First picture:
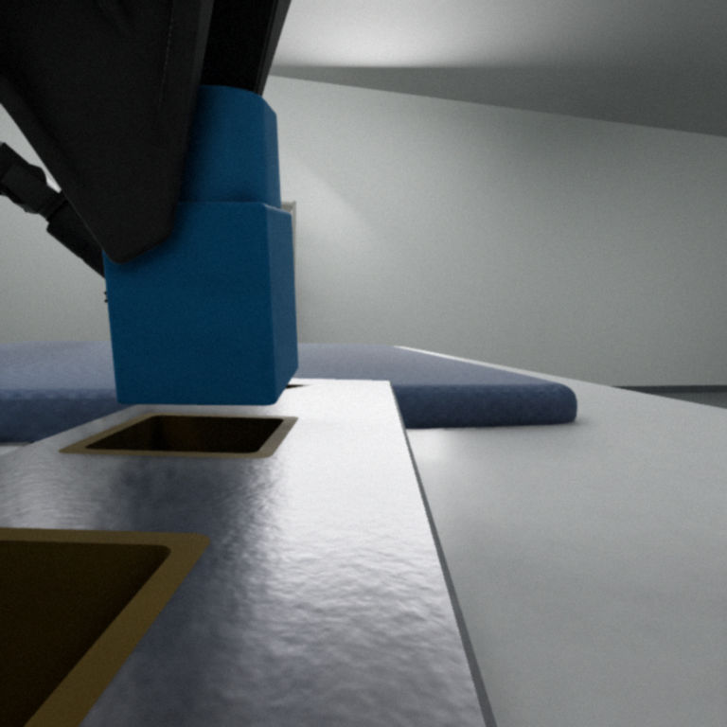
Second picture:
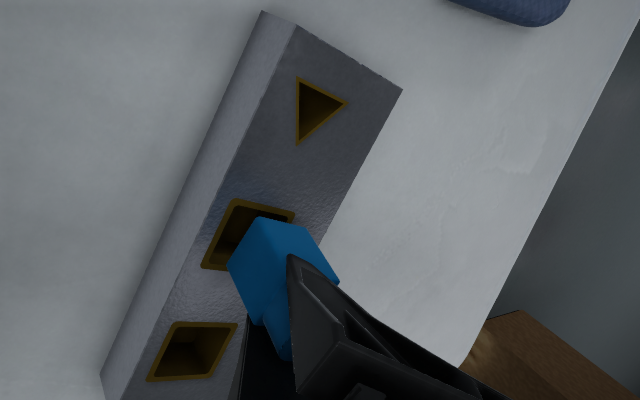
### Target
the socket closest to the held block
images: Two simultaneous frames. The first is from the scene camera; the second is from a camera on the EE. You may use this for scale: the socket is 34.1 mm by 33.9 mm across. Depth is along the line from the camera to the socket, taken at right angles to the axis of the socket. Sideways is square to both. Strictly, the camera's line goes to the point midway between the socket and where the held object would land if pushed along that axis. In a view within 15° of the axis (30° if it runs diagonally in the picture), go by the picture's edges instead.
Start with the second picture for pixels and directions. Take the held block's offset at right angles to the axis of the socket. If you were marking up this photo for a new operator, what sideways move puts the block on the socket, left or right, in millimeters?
Left, 4.6 mm

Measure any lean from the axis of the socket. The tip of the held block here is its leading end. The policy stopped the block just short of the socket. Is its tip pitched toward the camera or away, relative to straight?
Its tip is pitched toward the camera.

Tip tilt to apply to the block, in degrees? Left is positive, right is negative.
+7.6°
